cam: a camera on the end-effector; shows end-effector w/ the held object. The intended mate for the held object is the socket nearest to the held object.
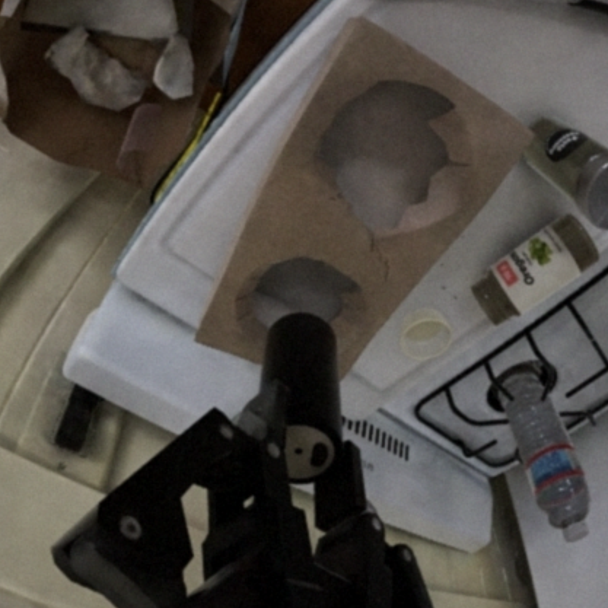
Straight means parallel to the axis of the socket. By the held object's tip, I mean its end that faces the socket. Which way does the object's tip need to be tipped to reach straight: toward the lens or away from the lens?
Toward the lens, by 13°.
